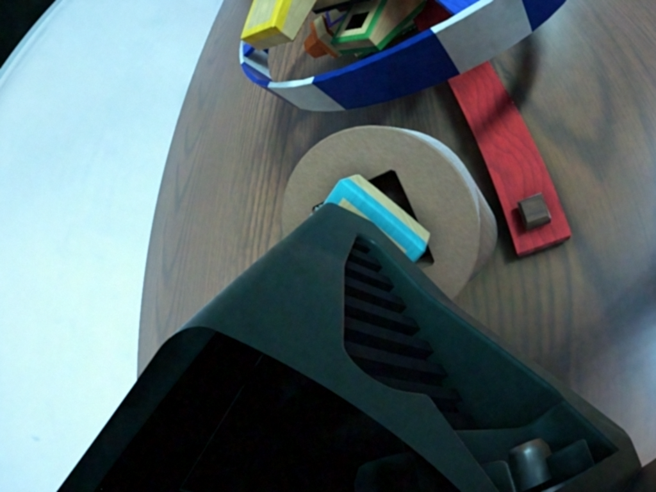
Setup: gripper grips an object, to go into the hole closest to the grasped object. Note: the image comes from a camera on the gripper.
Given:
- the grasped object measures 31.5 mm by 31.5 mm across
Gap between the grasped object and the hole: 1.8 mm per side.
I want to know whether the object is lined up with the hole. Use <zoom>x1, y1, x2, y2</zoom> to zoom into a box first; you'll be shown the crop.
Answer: <zoom>260, 100, 500, 340</zoom>
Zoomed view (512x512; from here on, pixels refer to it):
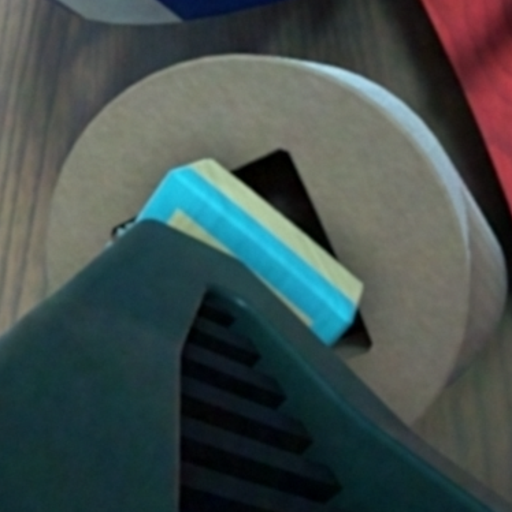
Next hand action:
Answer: Roll the object 26.8° clockwise, as seen from its tail end. Then slide it straight in.
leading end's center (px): (229, 292)
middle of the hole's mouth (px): (236, 287)
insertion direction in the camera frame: [0.43, -0.30, 0.85]
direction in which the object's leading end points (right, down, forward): [0.40, -0.31, 0.86]
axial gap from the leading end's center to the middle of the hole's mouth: 3.6 mm
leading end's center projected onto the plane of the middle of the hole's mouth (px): (236, 286)
